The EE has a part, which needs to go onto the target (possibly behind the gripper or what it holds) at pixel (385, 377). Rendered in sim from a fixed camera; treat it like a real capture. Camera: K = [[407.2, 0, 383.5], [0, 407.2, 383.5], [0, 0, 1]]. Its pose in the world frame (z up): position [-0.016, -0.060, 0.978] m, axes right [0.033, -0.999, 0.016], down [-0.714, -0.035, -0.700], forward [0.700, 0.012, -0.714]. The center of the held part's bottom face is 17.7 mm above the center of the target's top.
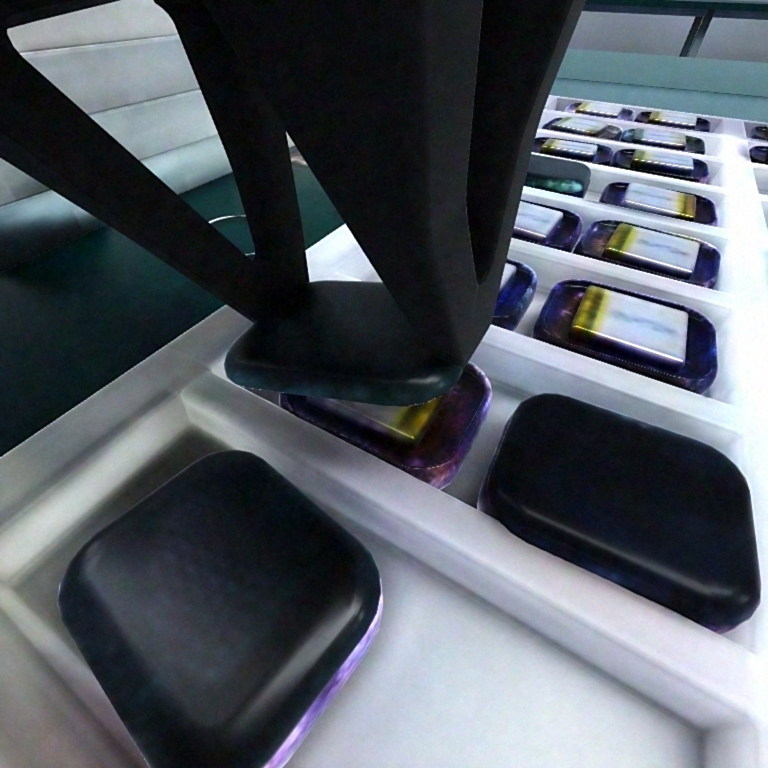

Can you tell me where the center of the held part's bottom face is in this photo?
(355,335)

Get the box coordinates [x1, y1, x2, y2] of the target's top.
[303, 329, 462, 441]

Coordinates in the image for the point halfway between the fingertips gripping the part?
(367,330)

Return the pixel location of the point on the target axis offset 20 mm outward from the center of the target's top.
(386,309)

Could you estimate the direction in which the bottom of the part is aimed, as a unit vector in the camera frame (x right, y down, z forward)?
[0.12, 0.77, 0.62]

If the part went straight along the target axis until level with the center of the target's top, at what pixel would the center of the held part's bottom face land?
(357,394)

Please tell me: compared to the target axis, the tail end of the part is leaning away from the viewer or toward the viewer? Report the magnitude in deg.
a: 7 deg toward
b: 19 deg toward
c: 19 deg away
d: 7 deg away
d

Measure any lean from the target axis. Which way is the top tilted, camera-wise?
Away from the camera.

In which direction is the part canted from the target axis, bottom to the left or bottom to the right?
right

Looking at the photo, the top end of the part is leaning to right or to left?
left

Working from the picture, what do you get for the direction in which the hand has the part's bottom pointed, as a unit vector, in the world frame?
[-0.11, -0.14, -0.98]

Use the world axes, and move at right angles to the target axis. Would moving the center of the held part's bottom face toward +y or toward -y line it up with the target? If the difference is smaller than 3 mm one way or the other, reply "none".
-y

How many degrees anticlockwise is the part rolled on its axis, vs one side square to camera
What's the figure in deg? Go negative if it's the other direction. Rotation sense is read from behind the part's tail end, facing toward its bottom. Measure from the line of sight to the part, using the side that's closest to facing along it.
-27

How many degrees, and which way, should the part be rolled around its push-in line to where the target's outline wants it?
12° clockwise.

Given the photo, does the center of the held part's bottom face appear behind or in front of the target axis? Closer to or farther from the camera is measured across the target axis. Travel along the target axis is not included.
in front

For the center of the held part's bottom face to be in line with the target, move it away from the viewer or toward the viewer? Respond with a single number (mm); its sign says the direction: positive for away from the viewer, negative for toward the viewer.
5.6

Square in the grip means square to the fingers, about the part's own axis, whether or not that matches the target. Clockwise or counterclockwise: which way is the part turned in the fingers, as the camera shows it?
counterclockwise

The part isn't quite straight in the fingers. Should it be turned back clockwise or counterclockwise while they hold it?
It should be turned back clockwise, 15 degrees.

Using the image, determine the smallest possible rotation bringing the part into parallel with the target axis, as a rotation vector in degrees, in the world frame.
[8, -6, 0]
